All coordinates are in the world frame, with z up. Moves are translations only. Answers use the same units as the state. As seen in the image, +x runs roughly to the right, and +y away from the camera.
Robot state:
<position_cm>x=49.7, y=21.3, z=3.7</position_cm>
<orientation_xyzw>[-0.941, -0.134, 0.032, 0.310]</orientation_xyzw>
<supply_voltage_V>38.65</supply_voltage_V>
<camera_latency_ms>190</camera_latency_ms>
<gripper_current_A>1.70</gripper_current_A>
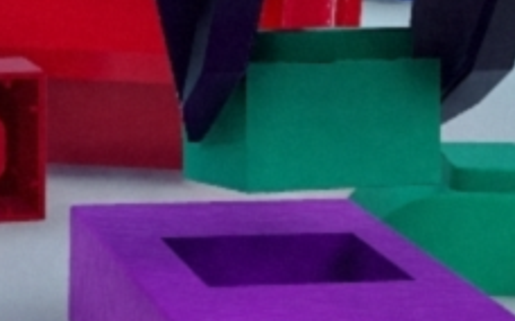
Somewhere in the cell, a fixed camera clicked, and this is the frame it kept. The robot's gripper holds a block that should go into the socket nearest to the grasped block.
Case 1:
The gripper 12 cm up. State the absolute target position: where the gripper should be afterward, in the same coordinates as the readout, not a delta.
x=49.7, y=21.3, z=15.7
